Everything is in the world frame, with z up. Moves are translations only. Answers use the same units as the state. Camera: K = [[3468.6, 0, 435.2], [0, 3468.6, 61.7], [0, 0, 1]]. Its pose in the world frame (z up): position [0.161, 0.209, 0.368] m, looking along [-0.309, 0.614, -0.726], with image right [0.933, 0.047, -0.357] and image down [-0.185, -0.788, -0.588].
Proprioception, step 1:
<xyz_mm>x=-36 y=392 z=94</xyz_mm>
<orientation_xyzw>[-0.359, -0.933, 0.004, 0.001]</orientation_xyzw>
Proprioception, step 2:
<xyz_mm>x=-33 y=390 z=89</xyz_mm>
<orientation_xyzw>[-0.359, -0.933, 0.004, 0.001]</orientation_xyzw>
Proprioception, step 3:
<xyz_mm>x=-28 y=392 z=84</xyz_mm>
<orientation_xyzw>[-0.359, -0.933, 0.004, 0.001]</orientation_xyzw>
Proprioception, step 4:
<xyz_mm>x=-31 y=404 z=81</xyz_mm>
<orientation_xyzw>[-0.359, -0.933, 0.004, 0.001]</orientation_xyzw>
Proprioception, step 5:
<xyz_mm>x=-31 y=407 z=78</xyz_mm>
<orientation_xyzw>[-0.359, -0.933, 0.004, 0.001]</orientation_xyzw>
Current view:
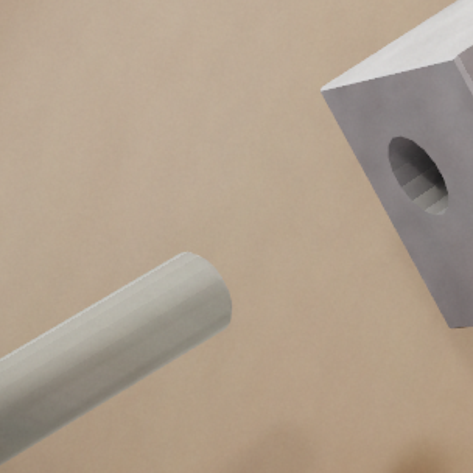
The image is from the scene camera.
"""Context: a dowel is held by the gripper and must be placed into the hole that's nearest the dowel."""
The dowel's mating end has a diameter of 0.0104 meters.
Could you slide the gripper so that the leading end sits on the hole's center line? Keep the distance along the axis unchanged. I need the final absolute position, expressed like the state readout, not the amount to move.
x=-28 y=405 z=78

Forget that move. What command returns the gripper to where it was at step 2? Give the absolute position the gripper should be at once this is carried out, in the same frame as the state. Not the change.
x=-33 y=390 z=89

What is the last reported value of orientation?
[-0.359, -0.933, 0.004, 0.001]
